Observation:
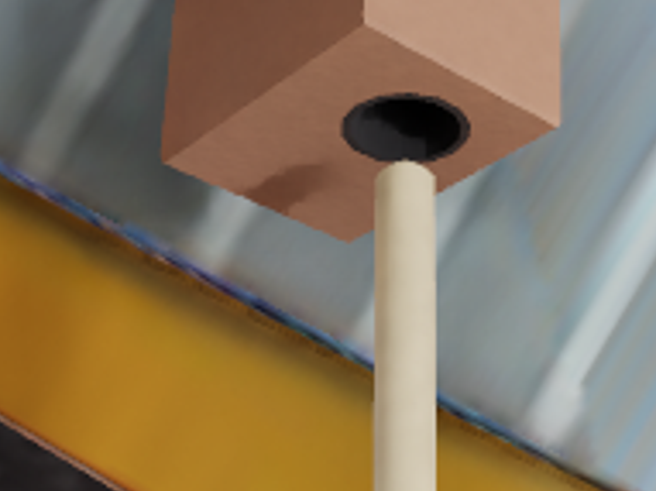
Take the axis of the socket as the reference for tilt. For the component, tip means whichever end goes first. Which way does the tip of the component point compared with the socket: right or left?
Left

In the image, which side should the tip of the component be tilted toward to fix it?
Right

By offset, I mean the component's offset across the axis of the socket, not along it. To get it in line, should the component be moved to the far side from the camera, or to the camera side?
To the far side from the camera, 1.6 mm.
